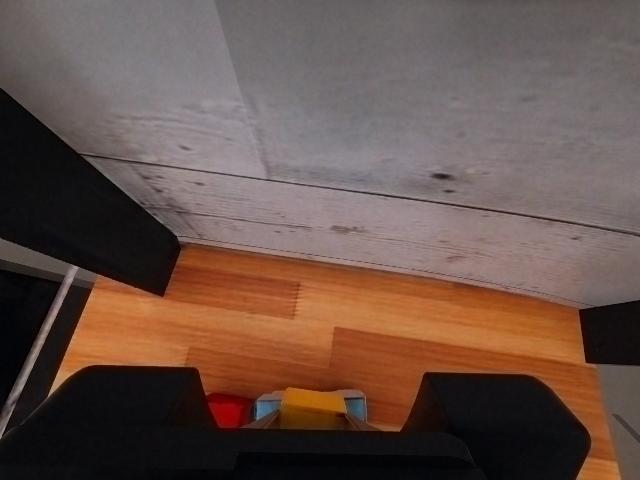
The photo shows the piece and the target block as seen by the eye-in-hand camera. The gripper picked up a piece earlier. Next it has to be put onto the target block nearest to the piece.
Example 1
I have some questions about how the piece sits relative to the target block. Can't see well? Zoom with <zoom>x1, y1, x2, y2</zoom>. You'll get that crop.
<zoom>160, 250, 390, 480</zoom>
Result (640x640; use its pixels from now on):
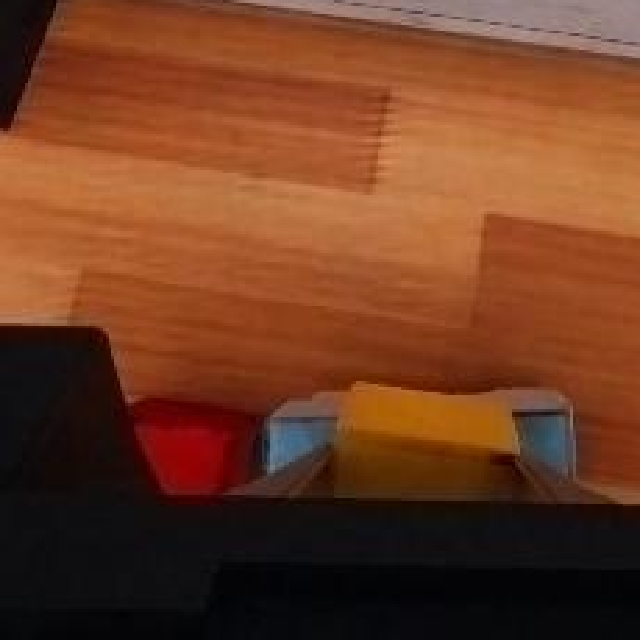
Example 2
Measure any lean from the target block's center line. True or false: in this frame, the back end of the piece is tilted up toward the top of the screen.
False
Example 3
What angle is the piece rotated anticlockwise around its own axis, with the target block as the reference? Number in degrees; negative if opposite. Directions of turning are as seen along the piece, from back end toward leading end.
-9
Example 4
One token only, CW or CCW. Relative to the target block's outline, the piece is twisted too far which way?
CW
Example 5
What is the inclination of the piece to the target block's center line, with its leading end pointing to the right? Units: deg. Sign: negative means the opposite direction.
1
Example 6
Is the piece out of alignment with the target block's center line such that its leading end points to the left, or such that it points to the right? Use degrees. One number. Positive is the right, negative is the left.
1
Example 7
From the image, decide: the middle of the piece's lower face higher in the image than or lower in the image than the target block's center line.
higher
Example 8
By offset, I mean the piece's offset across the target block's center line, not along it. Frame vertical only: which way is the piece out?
Toward the top
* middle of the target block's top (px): (418, 498)
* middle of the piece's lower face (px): (421, 474)
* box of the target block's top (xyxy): [255, 408, 583, 596]
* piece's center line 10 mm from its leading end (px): (419, 495)
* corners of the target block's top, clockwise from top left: (262, 418), (571, 408), (583, 583), (255, 596)
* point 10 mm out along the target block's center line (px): (418, 512)
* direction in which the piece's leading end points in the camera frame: [0.00, 0.20, 0.98]
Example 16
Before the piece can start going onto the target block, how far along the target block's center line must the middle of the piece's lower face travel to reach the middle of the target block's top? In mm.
Hard to tell when looking along the axis: about 0 to 18 mm. A look from the side would help.
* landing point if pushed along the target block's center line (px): (421, 469)
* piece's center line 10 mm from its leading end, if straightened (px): (420, 486)
